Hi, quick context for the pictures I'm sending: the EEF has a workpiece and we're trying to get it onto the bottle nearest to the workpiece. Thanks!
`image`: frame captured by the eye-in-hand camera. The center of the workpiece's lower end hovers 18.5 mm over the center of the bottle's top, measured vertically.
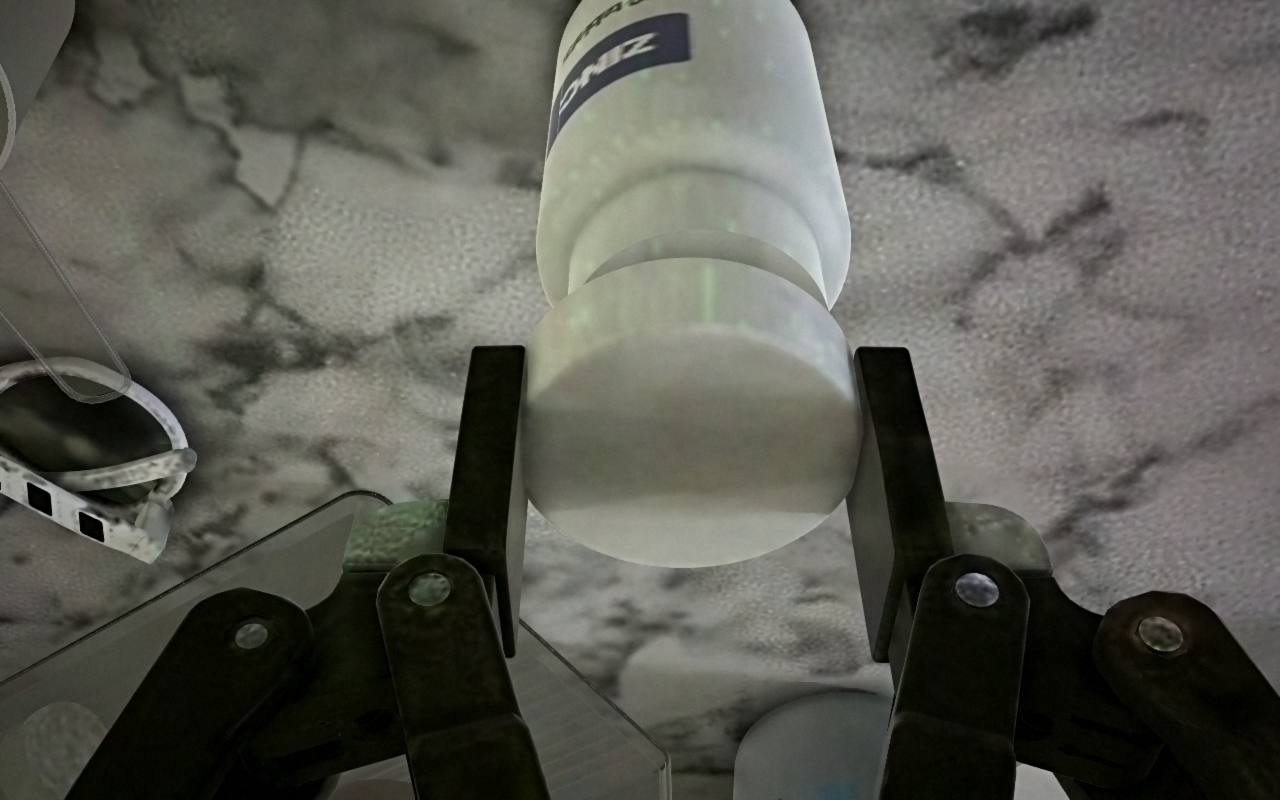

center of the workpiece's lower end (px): [685, 389]
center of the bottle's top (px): [698, 342]
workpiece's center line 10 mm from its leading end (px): [687, 440]
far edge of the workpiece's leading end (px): [691, 502]
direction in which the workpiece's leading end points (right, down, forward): [-0.01, -0.69, 0.72]
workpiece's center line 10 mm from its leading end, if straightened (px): [687, 436]
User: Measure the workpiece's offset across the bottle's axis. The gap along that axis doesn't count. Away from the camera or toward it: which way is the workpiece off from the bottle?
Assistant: toward
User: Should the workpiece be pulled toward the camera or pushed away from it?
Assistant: pushed
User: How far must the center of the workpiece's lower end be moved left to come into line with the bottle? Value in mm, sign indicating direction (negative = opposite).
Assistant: -2.2
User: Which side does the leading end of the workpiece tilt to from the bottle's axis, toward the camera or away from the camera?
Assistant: toward
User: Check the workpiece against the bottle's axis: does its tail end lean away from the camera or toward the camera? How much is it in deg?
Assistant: 4.3° away
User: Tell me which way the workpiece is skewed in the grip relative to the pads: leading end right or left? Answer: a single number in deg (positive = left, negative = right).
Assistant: -0.2
